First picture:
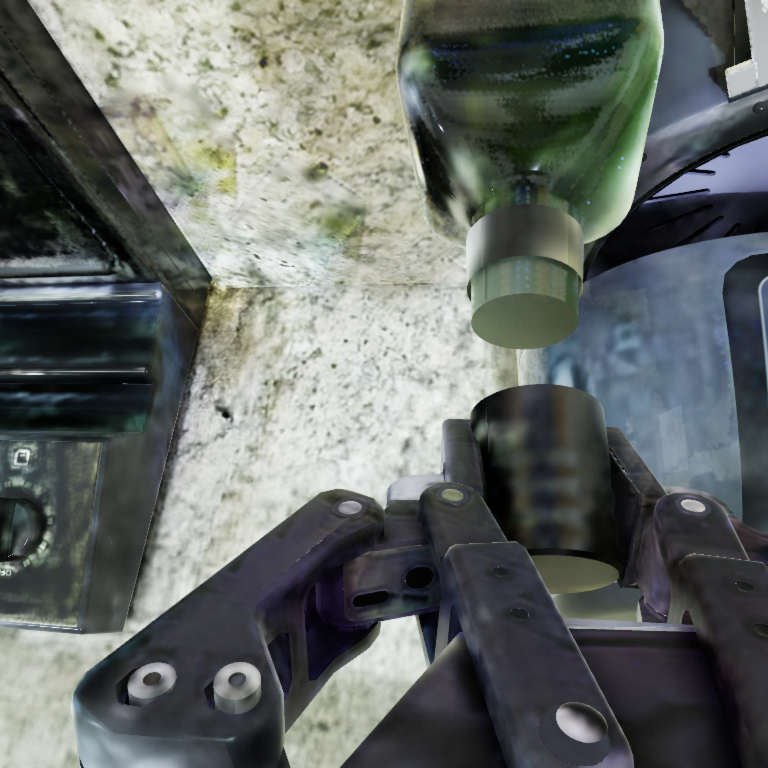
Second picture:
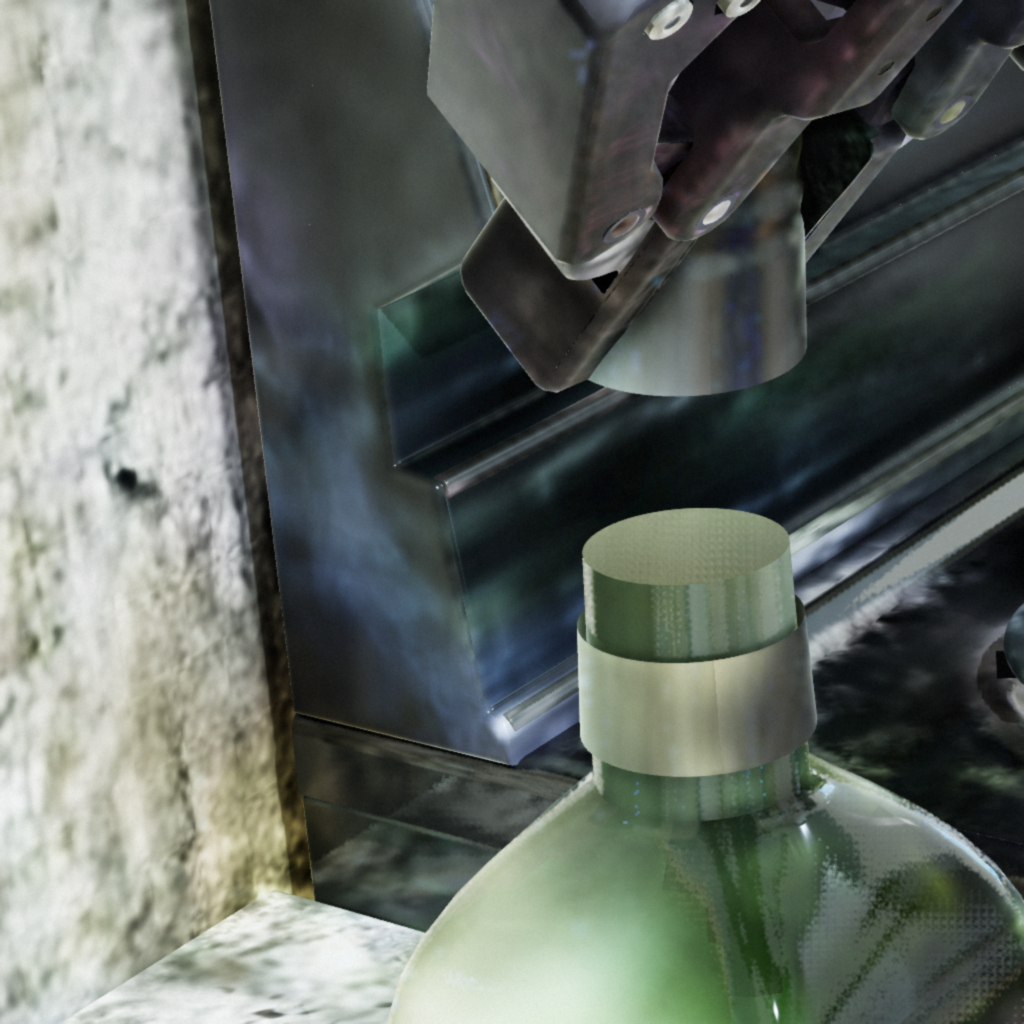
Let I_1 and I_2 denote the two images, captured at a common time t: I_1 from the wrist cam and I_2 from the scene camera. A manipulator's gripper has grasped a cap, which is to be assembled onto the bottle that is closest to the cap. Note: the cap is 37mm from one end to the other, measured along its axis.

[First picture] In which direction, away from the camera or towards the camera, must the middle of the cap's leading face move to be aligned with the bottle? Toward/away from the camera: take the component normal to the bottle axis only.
away
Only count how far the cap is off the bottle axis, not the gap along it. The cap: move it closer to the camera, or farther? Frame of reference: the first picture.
Farther
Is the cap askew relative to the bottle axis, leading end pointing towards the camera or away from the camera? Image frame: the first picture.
away
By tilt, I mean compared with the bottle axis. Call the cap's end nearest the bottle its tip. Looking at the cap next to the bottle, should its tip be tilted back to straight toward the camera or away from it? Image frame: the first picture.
Its tip should be tilted back toward the camera.
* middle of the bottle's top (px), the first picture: [523, 323]
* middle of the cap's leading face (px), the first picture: [535, 417]
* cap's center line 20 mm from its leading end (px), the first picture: [541, 497]
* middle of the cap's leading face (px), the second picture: [685, 348]
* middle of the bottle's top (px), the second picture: [685, 545]
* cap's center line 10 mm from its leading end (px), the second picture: [683, 275]
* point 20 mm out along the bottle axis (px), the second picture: [675, 402]
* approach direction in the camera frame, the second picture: [0.08, 0.93, 0.35]
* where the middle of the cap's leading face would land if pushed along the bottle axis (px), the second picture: [700, 557]
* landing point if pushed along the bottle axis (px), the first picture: [535, 314]
